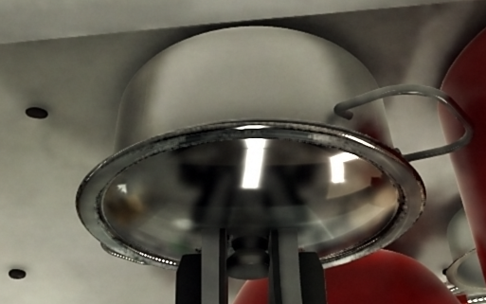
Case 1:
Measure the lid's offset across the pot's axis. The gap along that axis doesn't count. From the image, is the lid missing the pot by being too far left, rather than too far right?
Yes
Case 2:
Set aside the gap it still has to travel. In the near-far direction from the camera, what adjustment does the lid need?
Move it farther from the camera.
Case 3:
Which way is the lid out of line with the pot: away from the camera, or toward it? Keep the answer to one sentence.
It is out of line toward the camera.
